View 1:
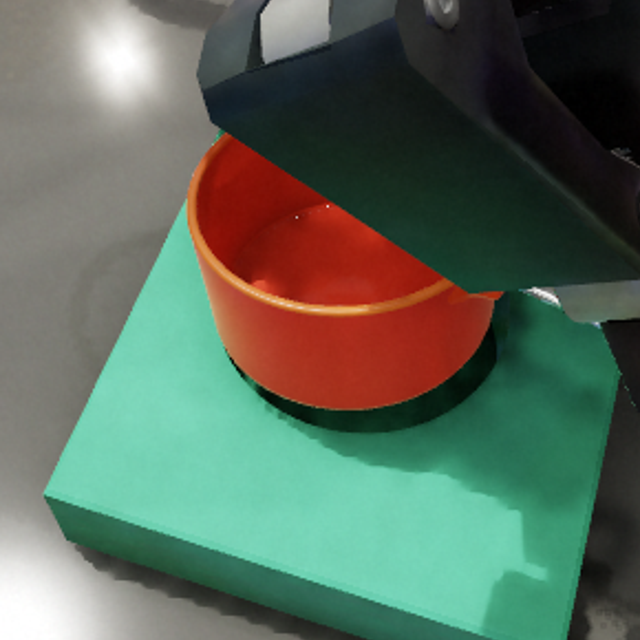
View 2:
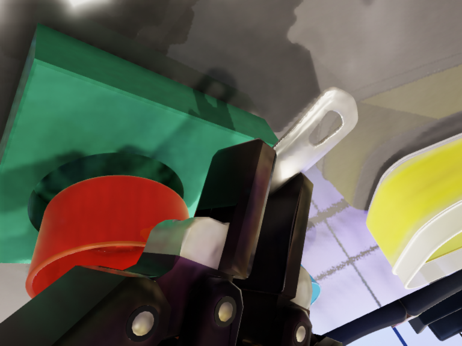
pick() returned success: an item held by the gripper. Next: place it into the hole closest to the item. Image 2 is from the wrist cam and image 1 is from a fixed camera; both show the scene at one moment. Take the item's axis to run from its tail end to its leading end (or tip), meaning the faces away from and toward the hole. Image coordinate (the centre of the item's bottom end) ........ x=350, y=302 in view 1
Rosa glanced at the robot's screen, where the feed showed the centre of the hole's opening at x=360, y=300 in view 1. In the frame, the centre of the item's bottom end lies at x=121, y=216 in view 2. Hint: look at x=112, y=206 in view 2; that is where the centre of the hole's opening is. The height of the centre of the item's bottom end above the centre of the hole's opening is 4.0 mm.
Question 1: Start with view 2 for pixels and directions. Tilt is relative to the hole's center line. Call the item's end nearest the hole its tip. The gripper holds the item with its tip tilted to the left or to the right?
The tip is tilted to the right.
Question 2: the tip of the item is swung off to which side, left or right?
right
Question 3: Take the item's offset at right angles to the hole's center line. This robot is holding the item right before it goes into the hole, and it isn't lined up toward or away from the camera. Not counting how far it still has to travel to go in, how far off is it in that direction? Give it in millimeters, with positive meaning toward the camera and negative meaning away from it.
-3.0 mm
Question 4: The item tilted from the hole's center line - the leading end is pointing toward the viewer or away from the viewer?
Toward
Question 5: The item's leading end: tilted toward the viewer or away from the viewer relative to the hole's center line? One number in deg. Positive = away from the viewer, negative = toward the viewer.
-1.8
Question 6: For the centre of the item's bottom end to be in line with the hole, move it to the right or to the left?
Left
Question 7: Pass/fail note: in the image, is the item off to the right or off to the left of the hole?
Off to the right
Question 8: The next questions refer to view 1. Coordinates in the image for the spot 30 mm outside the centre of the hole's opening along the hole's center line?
x=366, y=214
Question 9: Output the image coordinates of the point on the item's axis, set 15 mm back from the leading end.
x=348, y=253
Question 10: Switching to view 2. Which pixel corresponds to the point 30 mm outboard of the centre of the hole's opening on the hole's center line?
x=121, y=265
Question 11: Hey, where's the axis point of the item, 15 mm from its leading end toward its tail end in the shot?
x=120, y=245
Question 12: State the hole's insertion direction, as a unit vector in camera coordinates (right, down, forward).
[-0.34, -0.70, 0.63]
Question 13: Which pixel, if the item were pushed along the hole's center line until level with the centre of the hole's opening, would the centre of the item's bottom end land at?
x=119, y=209
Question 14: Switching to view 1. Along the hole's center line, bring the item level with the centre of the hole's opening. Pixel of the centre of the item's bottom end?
x=349, y=313
